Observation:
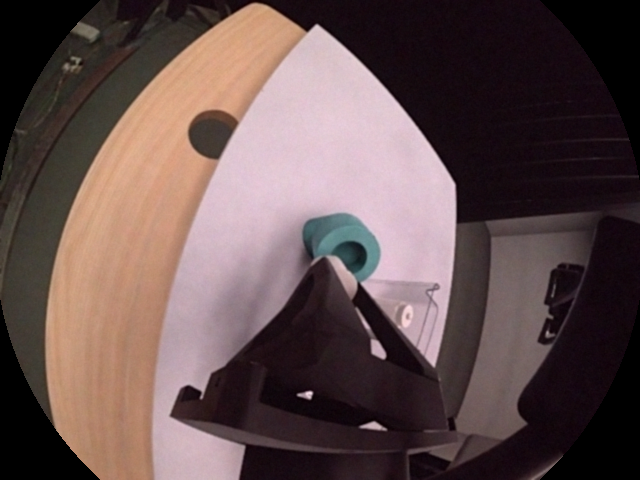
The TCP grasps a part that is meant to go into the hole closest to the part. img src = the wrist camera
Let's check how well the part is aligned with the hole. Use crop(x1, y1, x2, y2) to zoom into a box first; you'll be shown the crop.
crop(240, 230, 400, 390)
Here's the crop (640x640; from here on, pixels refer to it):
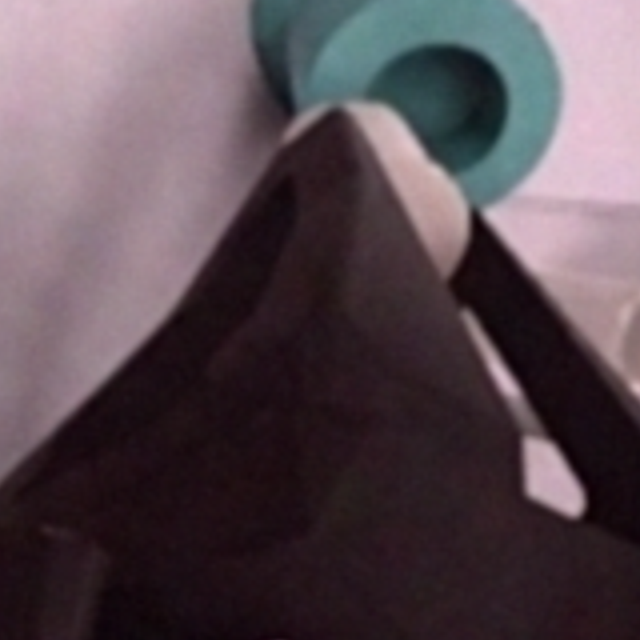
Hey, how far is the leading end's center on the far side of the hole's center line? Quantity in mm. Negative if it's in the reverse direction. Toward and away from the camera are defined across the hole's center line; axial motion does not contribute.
1.6
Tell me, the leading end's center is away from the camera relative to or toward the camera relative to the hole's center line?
away
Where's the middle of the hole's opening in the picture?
[435, 114]
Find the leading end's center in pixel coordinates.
[345, 164]
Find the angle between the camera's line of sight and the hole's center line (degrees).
30
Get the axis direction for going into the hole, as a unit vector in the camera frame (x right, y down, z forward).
[-0.09, -0.37, 0.92]
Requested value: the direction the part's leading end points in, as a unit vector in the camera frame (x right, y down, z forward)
[-0.16, -0.30, 0.94]
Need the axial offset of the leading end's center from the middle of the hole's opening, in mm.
3.6
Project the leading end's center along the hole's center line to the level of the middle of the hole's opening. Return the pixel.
[343, 154]
